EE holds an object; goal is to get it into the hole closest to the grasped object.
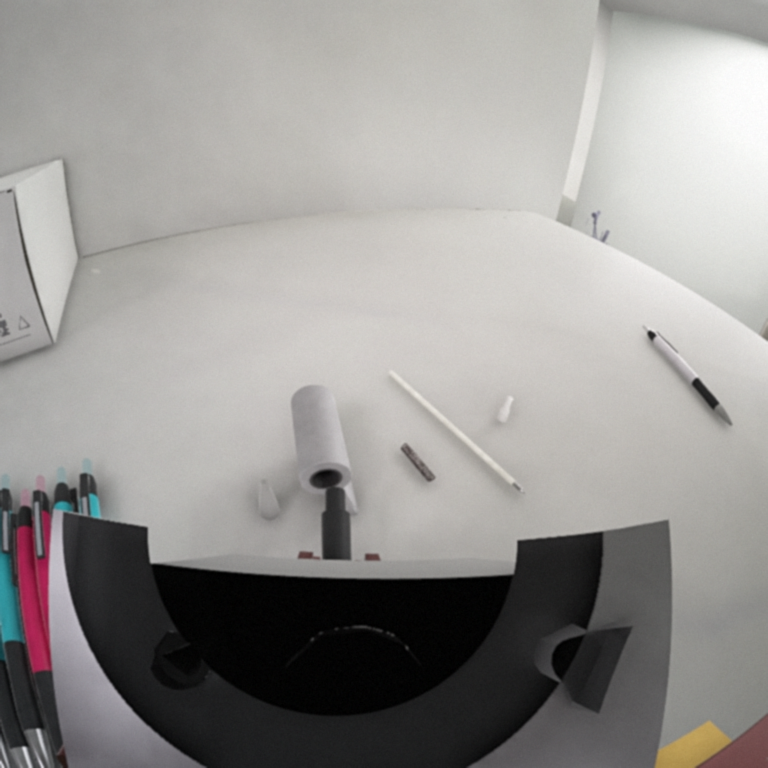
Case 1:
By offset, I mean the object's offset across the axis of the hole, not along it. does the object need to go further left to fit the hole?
yes

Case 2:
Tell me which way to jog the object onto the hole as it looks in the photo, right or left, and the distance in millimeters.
Left, 2 millimeters

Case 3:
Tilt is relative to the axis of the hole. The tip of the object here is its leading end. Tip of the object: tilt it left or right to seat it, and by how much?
Left by 9°

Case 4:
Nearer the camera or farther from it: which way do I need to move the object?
Farther from it.

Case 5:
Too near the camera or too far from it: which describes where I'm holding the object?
Too near the camera.

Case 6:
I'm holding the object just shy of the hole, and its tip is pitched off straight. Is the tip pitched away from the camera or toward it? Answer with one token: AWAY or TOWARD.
TOWARD

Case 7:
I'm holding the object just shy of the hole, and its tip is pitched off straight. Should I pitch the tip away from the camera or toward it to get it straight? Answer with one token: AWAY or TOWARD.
AWAY
